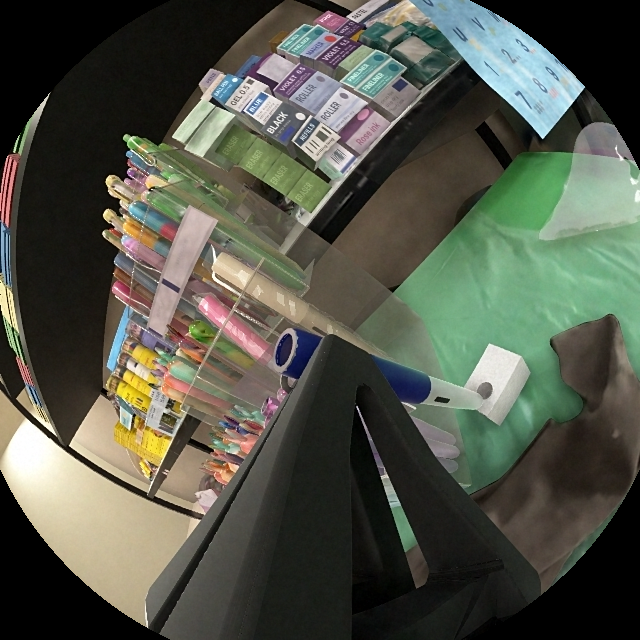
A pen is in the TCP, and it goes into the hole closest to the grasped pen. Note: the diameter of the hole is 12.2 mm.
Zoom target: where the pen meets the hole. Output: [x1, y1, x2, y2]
[430, 350, 530, 450]
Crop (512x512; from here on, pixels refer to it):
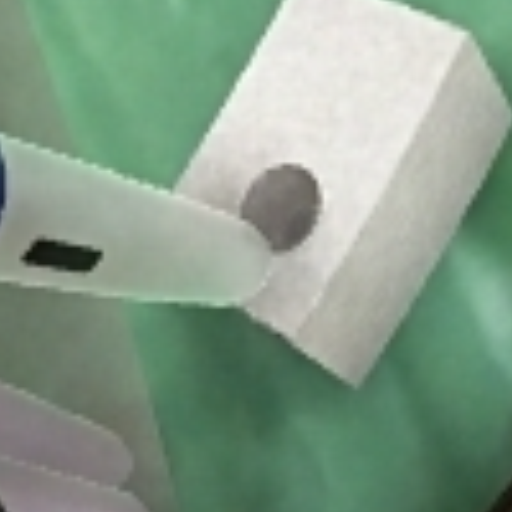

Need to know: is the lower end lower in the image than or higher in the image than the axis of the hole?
Lower

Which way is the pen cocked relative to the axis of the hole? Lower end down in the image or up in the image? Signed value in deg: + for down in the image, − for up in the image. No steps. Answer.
-13.9

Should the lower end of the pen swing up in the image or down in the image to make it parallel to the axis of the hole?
Down

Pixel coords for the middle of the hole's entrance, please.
(279, 208)

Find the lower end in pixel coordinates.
(241, 264)

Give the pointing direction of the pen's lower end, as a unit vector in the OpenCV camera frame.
[0.79, 0.33, 0.51]

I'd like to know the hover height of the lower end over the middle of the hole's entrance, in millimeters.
2.9 mm

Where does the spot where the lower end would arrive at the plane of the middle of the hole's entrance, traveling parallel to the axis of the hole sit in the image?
(249, 271)

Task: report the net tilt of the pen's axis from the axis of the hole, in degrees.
14.0°
